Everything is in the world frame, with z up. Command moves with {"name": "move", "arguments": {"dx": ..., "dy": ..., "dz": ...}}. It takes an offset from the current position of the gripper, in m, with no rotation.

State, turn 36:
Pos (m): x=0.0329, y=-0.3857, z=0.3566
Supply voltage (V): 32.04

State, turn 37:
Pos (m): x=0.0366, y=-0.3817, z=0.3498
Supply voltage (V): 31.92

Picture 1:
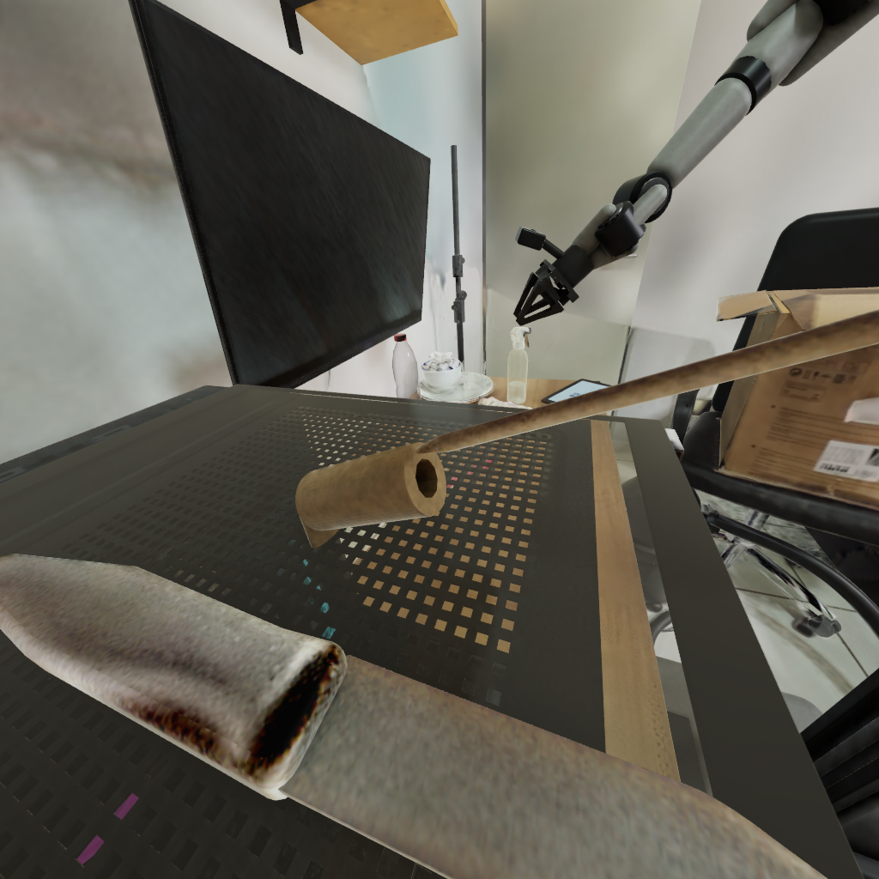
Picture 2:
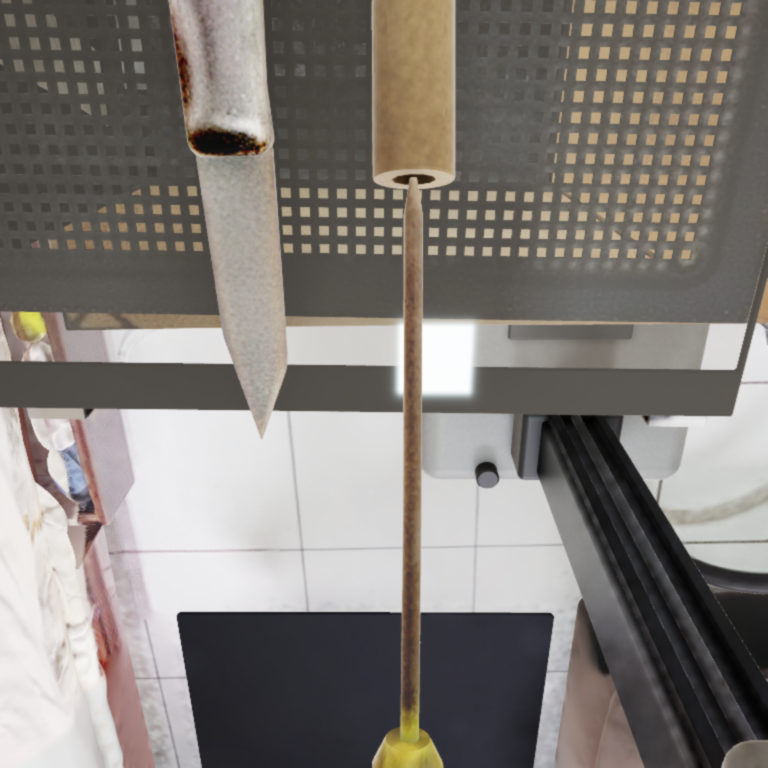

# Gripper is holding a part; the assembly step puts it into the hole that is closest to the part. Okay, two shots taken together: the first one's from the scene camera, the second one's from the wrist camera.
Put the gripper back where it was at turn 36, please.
{"name": "move", "arguments": {"dx": -0.0037, "dy": -0.0040, "dz": 0.0068}}
